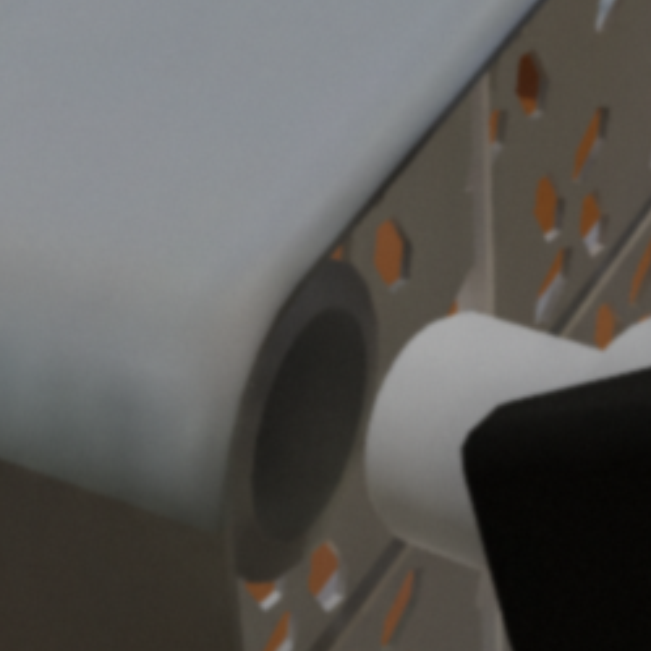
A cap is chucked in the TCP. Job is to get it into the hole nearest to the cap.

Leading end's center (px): (429,422)
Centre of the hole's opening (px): (308,424)
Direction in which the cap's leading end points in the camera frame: [-0.75, -0.21, 0.63]
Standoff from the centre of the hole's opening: 7.6 mm
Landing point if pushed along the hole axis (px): (305,384)
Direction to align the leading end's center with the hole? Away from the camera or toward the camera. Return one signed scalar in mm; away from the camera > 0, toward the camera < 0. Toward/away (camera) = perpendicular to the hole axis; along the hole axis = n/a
2.1
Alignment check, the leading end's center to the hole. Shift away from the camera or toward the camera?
Away
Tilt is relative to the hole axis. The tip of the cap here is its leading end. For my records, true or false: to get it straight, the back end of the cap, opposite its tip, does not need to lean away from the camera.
False
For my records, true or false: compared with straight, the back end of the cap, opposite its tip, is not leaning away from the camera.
True
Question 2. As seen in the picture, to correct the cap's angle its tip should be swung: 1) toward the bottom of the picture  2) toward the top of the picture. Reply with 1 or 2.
1
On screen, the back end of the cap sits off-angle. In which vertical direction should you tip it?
Up
